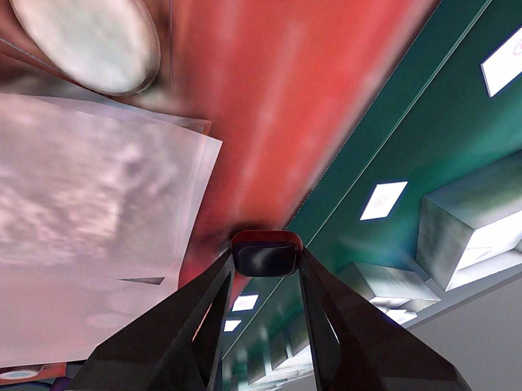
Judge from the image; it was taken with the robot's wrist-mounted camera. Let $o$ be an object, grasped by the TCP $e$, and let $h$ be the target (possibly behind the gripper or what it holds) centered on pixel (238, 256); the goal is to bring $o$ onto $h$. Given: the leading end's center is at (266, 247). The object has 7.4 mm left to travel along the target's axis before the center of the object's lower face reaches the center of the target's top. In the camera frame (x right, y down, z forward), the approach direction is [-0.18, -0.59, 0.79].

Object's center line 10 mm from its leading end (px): (266, 260)
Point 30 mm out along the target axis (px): (242, 299)
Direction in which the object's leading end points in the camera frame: [0.02, -0.58, 0.81]
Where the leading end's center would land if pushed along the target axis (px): (264, 238)
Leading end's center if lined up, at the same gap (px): (239, 265)
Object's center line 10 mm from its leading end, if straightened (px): (269, 260)
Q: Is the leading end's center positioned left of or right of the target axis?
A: Right
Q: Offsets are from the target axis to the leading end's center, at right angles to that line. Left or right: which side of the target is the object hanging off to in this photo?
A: right
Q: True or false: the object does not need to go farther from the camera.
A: False
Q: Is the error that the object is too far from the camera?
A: No
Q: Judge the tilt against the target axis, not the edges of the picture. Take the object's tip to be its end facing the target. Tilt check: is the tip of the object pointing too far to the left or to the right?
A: right
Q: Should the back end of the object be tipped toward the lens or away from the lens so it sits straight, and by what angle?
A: Away from the lens, 1.8°
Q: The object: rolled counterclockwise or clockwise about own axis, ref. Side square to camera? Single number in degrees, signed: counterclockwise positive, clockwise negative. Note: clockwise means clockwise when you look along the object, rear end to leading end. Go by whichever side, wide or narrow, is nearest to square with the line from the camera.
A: -0.2
